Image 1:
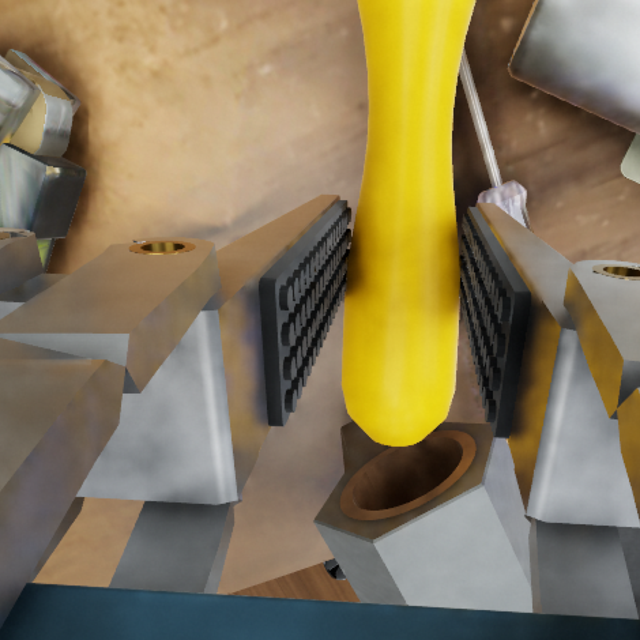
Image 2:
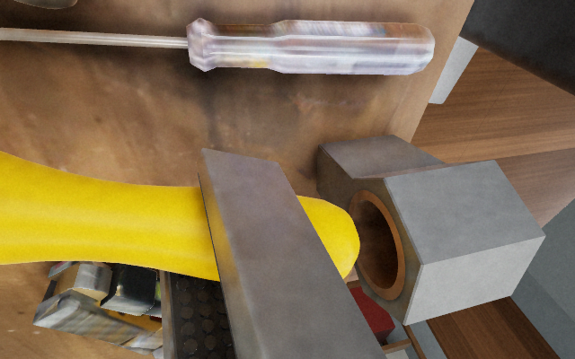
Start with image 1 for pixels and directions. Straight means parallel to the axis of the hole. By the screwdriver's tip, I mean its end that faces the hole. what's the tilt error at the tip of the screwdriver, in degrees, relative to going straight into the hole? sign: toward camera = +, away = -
-6.9°

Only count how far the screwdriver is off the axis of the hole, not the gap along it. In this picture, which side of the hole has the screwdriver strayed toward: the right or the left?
It has strayed toward the right.

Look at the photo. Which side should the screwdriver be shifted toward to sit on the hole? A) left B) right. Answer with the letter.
A

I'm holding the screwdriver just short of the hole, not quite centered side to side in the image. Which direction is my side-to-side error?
Rightward.

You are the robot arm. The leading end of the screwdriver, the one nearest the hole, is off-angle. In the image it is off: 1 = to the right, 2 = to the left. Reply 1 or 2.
2

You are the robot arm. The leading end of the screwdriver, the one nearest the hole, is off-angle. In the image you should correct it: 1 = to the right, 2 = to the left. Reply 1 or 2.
1
